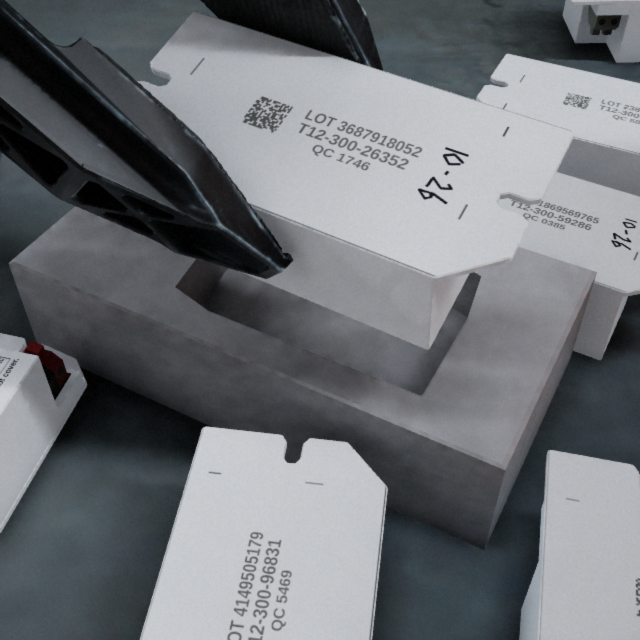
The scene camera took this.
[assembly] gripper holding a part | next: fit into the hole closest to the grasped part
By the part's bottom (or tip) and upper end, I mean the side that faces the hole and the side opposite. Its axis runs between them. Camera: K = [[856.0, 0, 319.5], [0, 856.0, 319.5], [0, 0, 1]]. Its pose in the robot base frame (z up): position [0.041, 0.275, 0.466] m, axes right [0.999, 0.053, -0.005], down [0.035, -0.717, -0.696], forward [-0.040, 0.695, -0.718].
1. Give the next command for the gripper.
Tilt the part's upper end 3.9 degrees right and 13.4 degrees away from the camera, pivoting on its bottom. Shift the part 7 mm away from the camera. Then slide it straight in.
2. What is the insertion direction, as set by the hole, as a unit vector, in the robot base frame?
[0.00, 0.00, -1.00]
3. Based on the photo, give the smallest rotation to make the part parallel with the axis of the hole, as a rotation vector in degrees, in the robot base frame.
[-14, 3, 0]
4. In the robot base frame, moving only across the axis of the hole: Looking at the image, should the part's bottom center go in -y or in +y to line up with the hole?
+y
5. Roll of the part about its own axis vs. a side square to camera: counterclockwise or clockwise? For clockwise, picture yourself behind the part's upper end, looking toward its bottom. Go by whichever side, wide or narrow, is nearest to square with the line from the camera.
Clockwise
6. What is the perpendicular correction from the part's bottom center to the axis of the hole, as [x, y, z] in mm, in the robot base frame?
[-0.8, 7.2, 0.0]
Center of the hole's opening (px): x=328, y=280
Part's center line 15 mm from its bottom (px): x=326, y=174
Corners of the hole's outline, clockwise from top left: x=255, y=189, x=495, y=270, x=421, y=396, x=158, y=290
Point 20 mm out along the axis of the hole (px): x=329, y=214
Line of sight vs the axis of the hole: 46.7 degrees
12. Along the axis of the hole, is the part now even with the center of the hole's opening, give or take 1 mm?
No
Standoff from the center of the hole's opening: 24 mm
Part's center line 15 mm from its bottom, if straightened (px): x=331, y=162
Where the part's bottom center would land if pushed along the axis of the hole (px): x=331, y=301
